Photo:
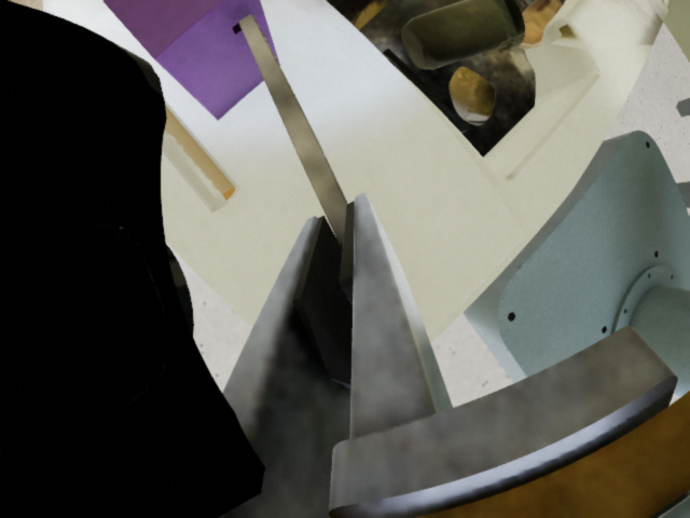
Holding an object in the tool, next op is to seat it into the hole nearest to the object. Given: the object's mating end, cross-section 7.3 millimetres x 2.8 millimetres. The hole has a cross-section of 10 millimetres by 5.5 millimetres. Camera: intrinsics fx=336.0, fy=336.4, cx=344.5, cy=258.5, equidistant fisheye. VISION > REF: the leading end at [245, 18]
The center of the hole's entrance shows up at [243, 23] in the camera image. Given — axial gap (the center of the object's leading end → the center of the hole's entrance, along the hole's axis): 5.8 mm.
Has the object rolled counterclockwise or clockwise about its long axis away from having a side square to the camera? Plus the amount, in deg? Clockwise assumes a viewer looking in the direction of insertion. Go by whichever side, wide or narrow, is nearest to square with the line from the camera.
9° counterclockwise

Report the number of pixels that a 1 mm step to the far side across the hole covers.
1.4

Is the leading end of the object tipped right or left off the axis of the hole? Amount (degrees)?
17° right

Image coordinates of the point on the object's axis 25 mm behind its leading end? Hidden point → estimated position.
[269, 66]

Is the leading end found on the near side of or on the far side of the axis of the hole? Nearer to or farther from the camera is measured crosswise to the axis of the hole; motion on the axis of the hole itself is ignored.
near side

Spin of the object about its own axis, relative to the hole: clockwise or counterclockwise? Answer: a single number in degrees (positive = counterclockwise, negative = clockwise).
12

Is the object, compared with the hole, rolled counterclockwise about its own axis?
yes

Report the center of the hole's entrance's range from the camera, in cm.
15.0 cm

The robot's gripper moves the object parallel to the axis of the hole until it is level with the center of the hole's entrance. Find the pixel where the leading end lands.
[237, 11]

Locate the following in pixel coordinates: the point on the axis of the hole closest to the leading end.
[251, 31]
